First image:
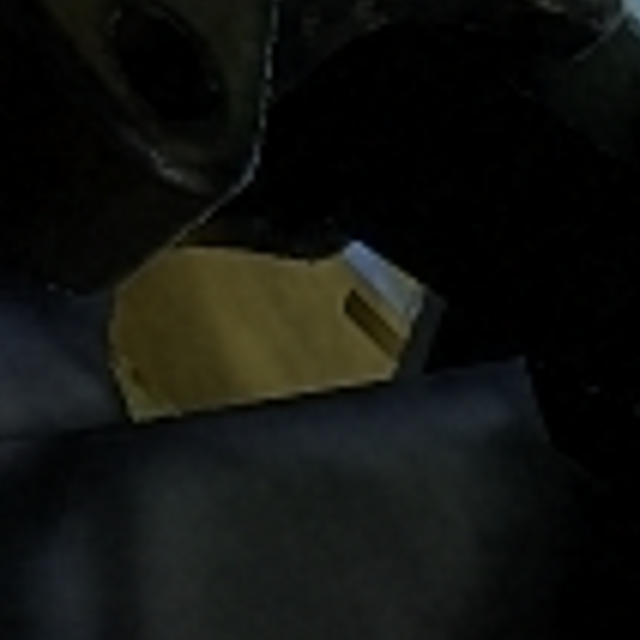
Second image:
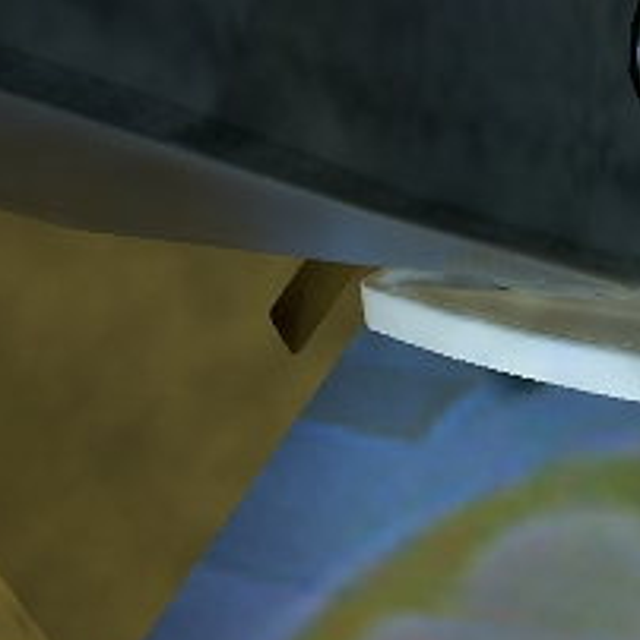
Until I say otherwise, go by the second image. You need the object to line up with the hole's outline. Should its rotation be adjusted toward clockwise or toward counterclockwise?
It should be adjusted toward counterclockwise.

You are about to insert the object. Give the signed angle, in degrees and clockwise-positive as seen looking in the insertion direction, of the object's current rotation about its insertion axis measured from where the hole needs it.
+25°

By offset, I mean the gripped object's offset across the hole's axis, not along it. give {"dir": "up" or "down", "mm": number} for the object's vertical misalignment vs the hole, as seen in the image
{"dir": "down", "mm": 1.5}

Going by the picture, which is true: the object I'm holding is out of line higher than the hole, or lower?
lower

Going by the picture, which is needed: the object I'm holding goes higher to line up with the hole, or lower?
higher

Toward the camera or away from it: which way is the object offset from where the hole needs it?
Away

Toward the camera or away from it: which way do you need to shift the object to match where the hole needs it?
Toward

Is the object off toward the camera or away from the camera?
away from the camera
